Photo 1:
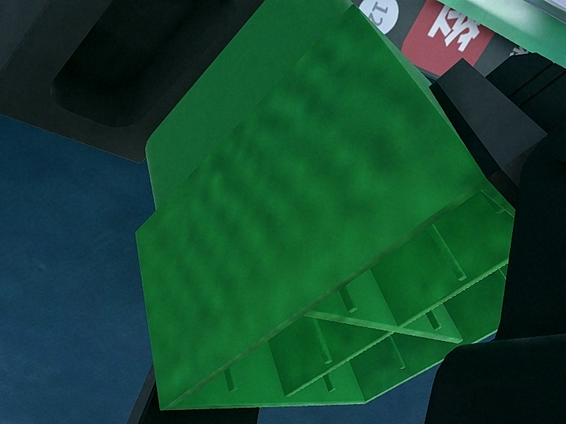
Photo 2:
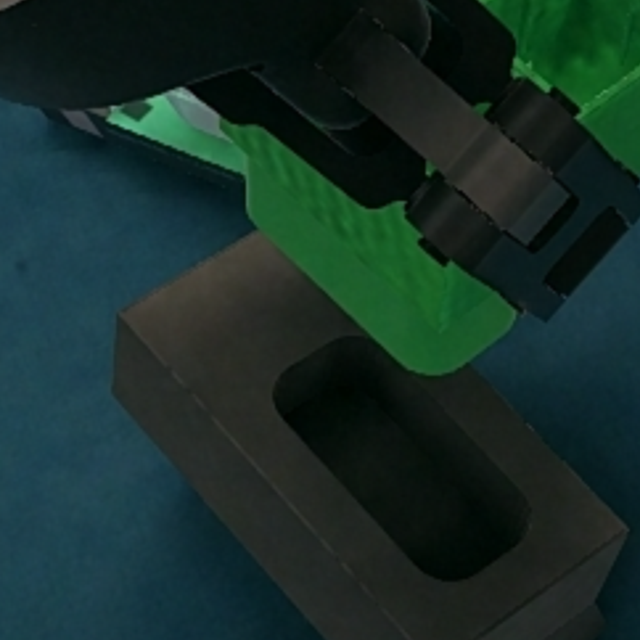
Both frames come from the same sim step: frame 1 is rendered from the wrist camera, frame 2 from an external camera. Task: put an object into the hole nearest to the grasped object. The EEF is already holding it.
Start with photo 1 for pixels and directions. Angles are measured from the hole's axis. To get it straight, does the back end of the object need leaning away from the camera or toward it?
Away from the camera
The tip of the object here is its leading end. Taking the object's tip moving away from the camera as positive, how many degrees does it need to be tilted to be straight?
-5°
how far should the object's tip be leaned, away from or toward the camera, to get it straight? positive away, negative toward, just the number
-5°
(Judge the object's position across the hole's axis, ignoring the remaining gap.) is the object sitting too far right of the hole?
yes
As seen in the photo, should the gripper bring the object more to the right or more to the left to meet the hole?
It should bring it more to the left.
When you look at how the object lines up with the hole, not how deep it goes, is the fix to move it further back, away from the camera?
Yes
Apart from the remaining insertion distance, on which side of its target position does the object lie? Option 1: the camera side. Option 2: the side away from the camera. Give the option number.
1
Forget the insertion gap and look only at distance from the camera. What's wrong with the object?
Too close to the camera.
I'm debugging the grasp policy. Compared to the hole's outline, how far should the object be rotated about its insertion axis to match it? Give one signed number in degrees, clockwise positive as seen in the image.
2°
